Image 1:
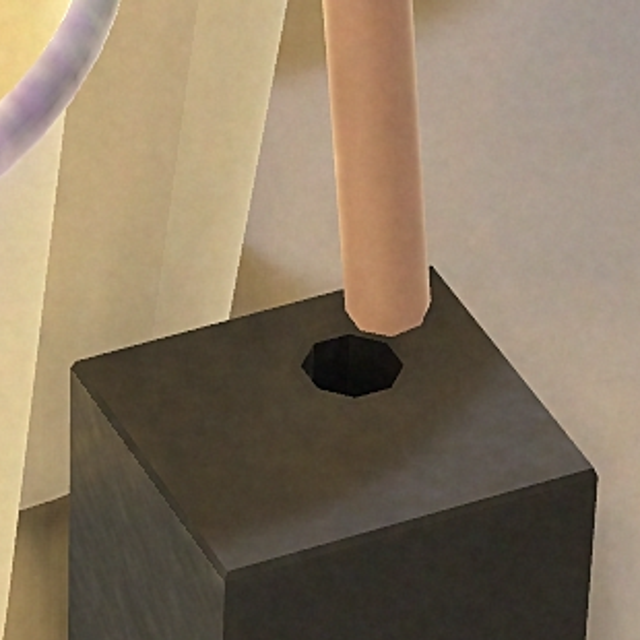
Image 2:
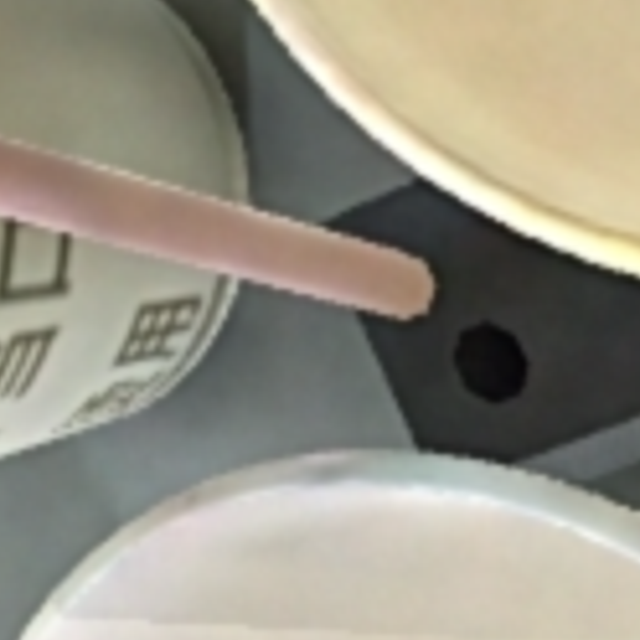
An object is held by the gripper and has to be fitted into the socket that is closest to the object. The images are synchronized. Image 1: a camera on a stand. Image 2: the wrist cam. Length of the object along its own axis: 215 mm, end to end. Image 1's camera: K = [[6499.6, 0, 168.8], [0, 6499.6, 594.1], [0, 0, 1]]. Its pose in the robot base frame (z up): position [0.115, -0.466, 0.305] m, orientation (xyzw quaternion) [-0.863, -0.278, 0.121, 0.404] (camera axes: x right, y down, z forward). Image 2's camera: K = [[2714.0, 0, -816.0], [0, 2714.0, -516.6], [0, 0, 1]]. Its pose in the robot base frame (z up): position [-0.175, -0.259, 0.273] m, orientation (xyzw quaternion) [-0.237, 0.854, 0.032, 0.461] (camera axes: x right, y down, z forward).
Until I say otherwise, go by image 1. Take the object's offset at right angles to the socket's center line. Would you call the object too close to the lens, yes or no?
Yes
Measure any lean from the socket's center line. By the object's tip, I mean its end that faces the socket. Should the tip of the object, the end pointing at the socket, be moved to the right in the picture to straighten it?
No
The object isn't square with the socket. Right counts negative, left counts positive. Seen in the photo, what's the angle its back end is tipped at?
5°
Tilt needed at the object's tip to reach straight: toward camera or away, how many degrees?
Toward, 8°
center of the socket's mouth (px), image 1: (352, 365)
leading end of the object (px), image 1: (388, 309)
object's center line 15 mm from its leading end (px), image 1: (377, 148)
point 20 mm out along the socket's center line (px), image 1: (362, 131)
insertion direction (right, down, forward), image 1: [-0.02, 0.76, 0.64]
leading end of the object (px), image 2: (404, 286)
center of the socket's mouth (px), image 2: (490, 362)
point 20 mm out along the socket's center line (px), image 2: (366, 367)
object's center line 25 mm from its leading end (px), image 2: (264, 248)
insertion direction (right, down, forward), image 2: [0.80, 0.16, 0.57]
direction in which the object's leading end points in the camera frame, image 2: [0.74, 0.31, 0.61]
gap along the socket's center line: 10.0 mm
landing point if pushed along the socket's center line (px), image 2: (464, 285)
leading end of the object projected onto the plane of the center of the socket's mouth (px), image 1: (382, 424)
